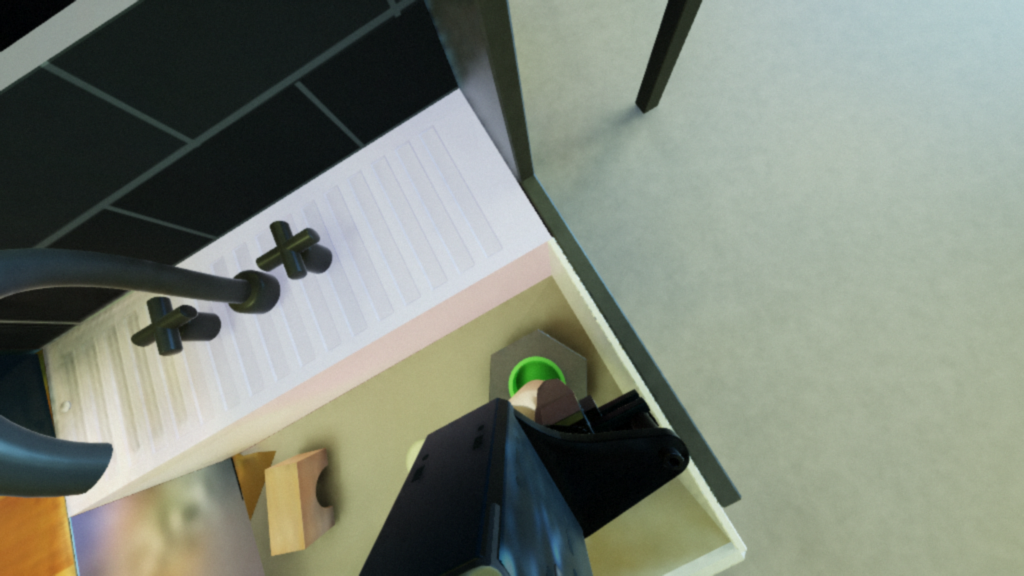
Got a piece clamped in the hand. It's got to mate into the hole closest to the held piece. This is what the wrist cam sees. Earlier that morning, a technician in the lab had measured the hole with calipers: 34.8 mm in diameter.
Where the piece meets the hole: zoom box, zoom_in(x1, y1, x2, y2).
zoom_in(440, 330, 590, 480)
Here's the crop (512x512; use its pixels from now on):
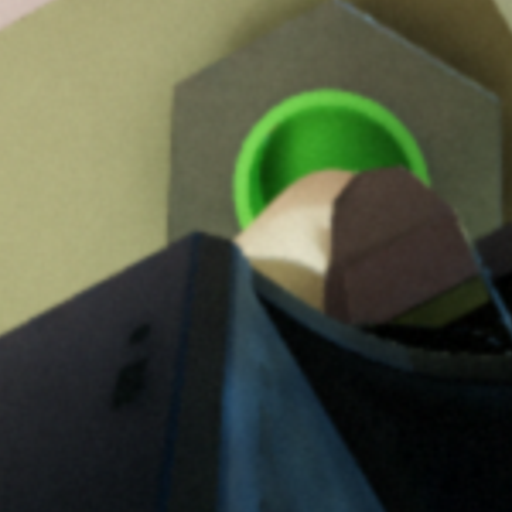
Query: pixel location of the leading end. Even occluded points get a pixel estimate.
x=336, y=244
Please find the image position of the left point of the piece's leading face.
x=265, y=241
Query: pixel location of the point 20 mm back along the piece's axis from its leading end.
x=326, y=264
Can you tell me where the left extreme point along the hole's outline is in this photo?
x=247, y=188
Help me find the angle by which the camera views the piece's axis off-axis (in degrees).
11
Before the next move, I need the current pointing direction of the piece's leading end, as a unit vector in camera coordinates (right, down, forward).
[0.18, 0.18, 0.97]
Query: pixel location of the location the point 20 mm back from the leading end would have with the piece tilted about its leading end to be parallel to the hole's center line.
x=328, y=267
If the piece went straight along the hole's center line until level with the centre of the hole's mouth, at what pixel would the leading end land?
x=336, y=241
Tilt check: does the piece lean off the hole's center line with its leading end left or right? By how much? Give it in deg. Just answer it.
1° right
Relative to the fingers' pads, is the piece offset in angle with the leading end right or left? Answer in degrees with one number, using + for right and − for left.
0
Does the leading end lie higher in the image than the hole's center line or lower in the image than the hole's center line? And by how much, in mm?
10 mm lower
